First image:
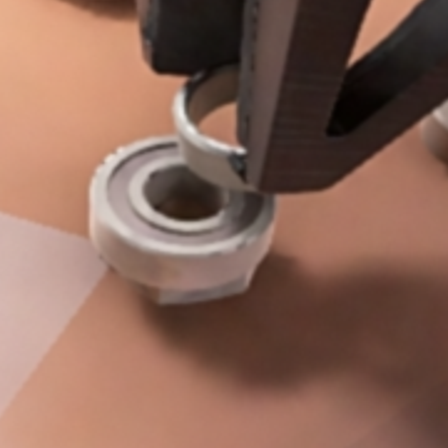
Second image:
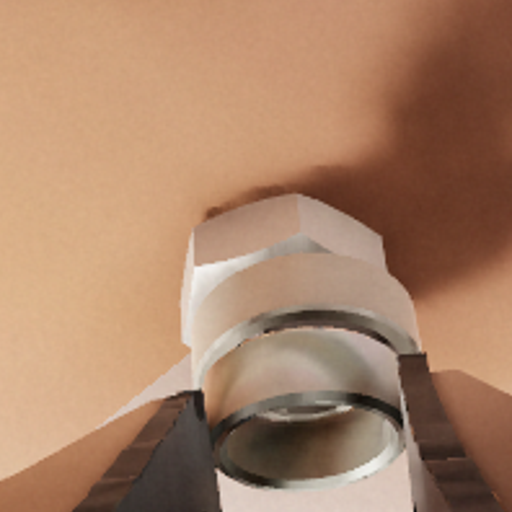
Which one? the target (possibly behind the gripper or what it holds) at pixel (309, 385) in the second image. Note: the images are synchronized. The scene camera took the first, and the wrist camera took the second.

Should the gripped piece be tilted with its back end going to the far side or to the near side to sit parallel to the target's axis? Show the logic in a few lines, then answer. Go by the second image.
If it were straight, the gripped piece would be seen about 51° from end-on
It's seen about 60° from end-on
Its back end leans 60 - 51 = 9° to the far side, so its leading end points to the near side
Answer: Near side

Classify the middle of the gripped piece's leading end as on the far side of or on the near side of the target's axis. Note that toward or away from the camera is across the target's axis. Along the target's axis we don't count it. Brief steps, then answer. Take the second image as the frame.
The second image: leading end at [303, 376], target at [309, 385]
The first image: leading end at [253, 142], target at [187, 190]
Let g be the gap along the axis, d the offset away from the second image's camera, and s the offset to the right in the second image
s ≈ -0.5 mm
In the second image it looks -0.8 mm out along the axis: 0.78 g + 0.63 d = -0.8
In the first image it looks 7.0 mm out along the axis: 0.7 g - 0.33 d - 0.64 s = 7.0
Solving: g = 5.6 mm, d = -8.3 mm
Answer: Near side
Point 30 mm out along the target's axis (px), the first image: [205, 0]
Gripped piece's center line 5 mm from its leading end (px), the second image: [307, 427]
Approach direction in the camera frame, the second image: [-0.08, -0.68, 0.73]
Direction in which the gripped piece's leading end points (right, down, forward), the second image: [-0.09, -0.79, 0.61]
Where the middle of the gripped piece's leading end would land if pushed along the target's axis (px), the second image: [298, 327]
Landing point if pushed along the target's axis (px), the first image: [249, 173]
